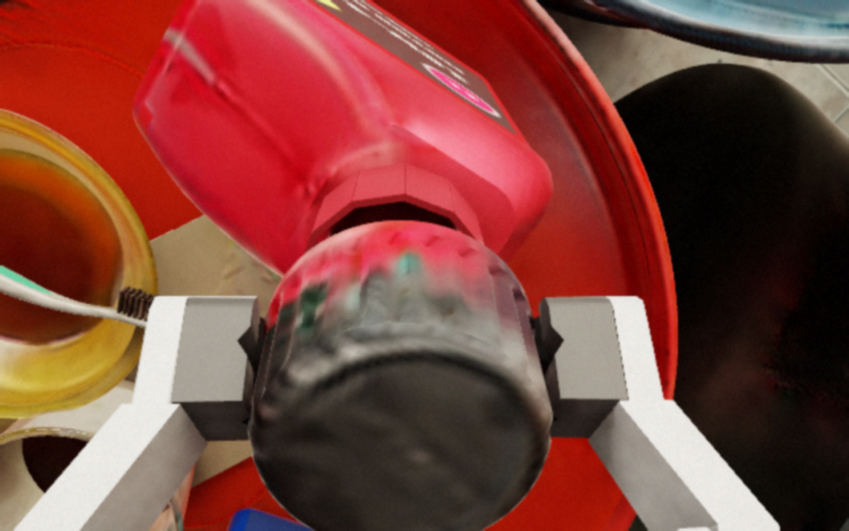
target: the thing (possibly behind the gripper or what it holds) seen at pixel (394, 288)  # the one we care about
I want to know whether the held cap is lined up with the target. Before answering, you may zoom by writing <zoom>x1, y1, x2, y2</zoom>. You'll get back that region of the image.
<zoom>150, 120, 560, 530</zoom>
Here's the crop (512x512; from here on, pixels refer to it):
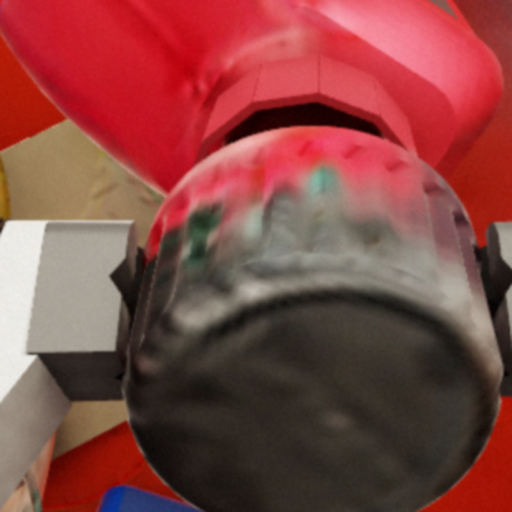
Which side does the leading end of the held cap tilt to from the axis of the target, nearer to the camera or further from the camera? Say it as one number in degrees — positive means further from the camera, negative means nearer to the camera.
-6
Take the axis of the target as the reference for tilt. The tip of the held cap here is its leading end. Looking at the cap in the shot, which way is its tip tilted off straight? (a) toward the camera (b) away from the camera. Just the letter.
a
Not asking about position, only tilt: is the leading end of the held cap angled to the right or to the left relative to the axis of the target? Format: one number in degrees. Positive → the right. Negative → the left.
-1
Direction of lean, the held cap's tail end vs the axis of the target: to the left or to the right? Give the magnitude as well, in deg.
right, 1°
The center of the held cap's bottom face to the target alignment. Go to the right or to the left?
left
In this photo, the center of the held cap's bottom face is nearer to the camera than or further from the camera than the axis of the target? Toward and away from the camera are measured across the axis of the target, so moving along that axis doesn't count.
nearer
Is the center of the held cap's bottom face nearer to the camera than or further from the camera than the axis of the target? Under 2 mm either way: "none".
none
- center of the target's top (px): [304, 210]
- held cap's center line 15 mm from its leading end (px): [313, 348]
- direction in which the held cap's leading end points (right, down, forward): [-0.04, -0.48, 0.88]
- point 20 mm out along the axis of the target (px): [301, 270]
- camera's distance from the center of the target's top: 14.4 cm
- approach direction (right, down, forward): [-0.02, -0.38, 0.92]
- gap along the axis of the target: 2.31 cm
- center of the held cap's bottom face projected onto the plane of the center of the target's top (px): [314, 206]
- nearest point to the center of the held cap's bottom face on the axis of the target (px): [301, 281]
